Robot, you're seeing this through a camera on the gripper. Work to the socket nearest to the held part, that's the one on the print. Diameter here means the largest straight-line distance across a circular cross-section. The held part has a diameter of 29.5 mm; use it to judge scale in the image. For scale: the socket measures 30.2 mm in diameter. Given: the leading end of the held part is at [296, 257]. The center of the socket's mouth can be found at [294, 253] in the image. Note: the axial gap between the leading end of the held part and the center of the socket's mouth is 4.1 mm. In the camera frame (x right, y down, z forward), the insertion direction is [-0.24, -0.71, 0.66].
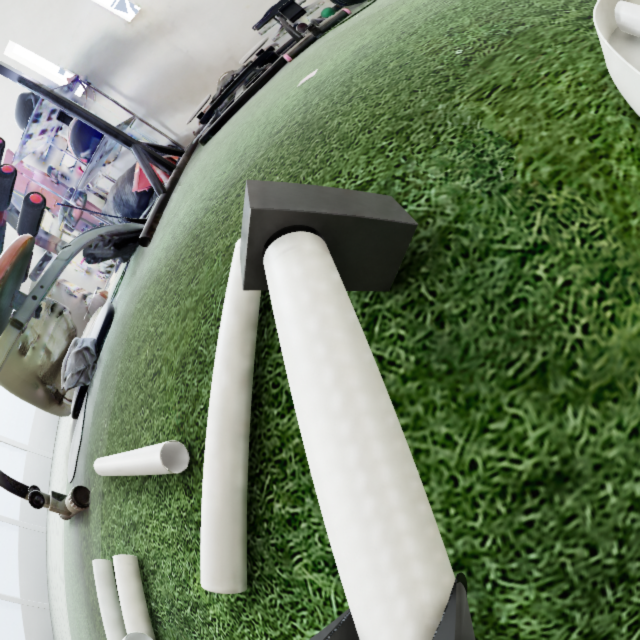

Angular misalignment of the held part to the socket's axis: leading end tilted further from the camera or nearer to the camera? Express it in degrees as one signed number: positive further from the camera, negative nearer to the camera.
-5
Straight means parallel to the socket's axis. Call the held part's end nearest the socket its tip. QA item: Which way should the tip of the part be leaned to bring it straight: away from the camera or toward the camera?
The tip should be leaned 5° away from the camera.
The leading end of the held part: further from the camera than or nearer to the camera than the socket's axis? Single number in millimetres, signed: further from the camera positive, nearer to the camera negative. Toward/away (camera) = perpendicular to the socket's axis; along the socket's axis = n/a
-0.5
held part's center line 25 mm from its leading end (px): [308, 297]
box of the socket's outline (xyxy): [262, 224, 326, 279]
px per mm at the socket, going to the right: 2.2
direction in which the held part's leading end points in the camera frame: [-0.25, -0.77, 0.59]
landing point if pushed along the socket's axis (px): [294, 252]
